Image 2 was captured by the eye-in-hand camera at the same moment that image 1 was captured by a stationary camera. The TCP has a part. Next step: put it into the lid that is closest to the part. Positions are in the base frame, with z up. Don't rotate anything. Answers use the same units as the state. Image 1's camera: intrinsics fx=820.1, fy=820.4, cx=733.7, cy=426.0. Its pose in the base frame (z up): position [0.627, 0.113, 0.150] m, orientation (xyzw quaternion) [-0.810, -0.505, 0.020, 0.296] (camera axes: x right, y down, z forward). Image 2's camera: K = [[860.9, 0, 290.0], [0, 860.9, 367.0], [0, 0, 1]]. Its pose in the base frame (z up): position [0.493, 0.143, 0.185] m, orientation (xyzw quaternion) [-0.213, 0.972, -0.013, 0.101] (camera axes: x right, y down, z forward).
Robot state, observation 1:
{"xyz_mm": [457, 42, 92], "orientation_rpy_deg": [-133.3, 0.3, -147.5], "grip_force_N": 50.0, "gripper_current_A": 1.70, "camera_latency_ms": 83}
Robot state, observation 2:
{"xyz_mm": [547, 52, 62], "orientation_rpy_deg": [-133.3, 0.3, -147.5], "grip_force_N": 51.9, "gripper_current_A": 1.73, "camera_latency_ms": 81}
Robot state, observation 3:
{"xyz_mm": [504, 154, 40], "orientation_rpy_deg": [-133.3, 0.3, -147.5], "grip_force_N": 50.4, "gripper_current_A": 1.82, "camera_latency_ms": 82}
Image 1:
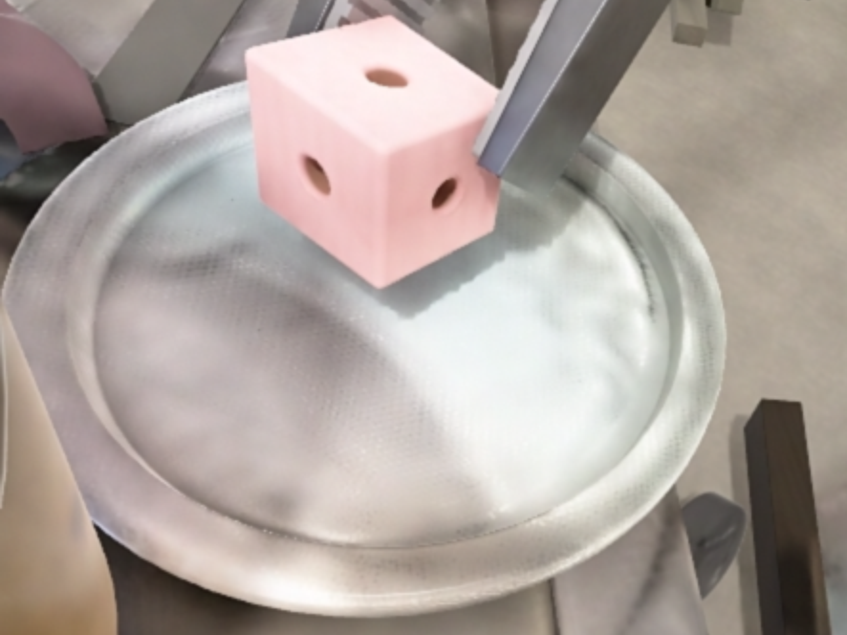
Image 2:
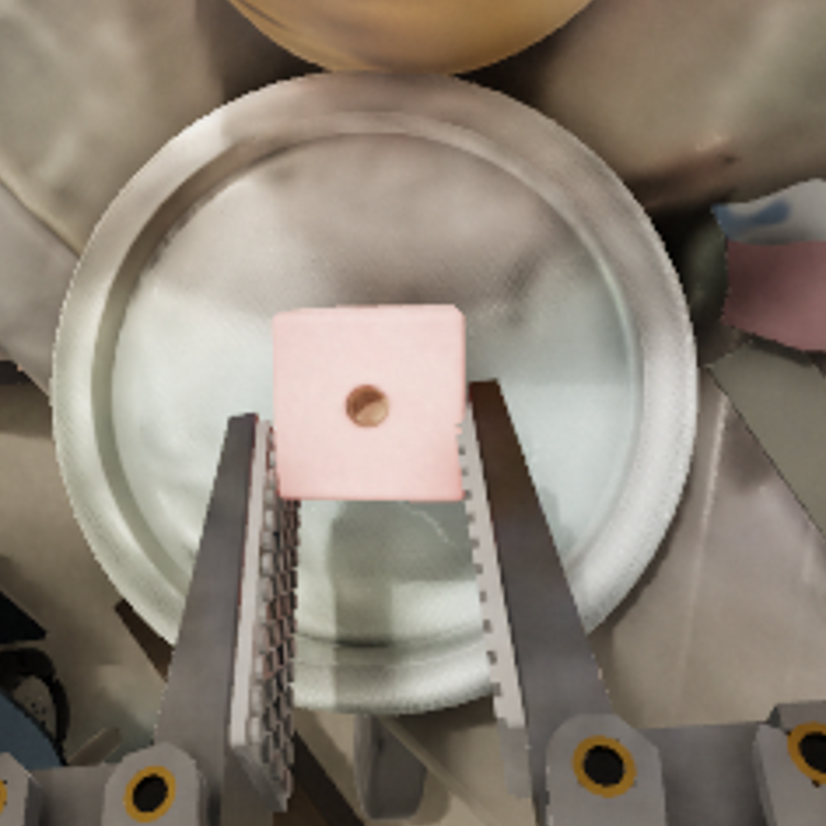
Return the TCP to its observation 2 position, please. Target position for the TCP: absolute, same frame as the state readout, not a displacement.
[547, 52, 62]
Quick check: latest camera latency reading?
82 ms
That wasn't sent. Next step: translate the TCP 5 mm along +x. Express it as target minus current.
[5, 0, 0]
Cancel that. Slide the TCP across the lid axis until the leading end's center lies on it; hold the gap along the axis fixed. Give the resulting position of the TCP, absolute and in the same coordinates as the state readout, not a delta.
[511, 156, 40]
